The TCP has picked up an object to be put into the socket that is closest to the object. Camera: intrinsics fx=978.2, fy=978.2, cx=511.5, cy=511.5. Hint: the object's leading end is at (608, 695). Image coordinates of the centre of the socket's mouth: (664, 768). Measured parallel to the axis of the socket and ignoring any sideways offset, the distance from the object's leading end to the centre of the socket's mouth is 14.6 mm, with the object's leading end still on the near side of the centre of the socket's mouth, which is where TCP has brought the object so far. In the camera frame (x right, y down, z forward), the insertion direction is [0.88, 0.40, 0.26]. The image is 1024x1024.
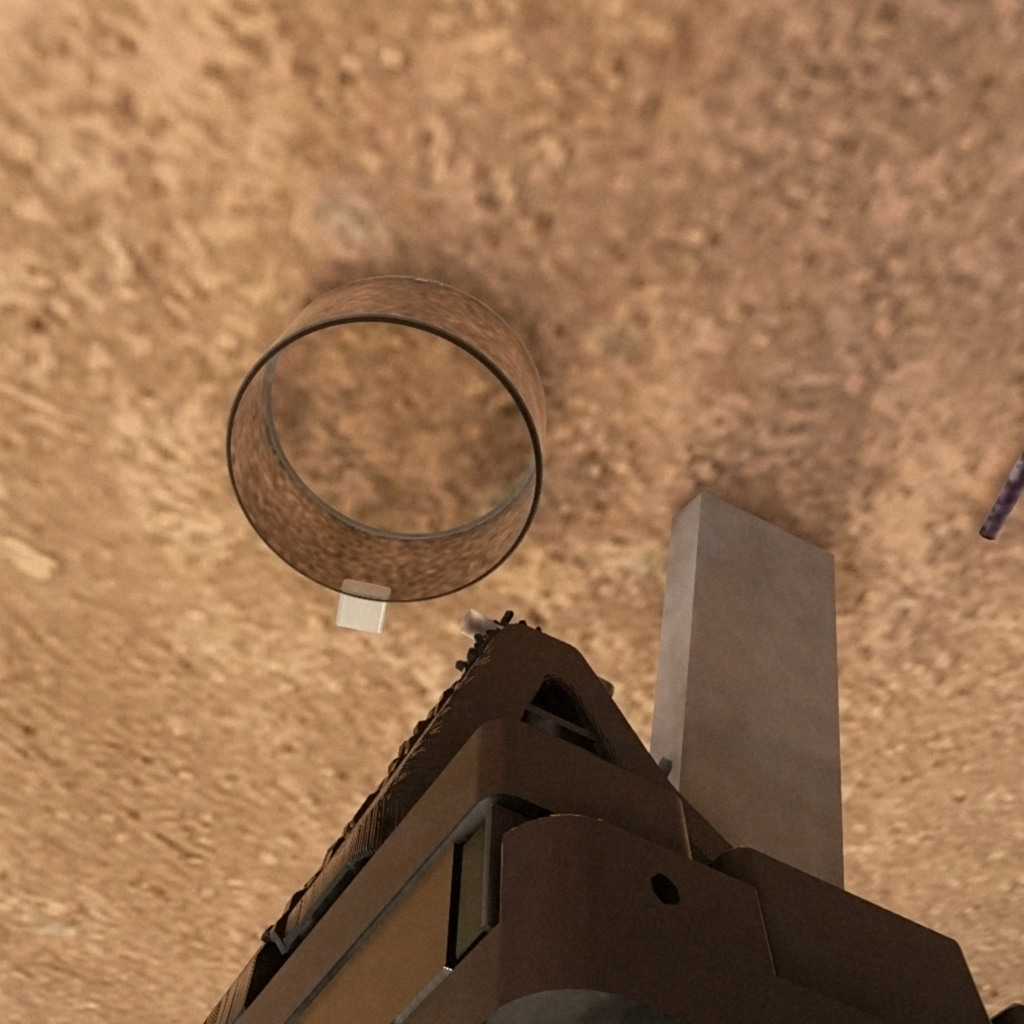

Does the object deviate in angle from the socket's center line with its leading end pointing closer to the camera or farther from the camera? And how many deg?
1 deg closer
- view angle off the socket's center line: 62 deg
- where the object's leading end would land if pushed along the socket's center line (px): (676, 723)

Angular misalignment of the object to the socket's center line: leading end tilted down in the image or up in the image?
down

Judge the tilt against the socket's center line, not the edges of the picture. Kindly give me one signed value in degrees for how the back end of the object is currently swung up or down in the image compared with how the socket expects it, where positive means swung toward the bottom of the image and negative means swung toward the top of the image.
-5°
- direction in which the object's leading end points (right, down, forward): [0.85, 0.48, 0.23]

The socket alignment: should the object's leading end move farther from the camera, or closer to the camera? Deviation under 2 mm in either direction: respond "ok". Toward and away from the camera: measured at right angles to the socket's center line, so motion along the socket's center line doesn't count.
ok

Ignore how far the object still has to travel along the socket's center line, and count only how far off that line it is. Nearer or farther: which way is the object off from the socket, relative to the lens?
Farther
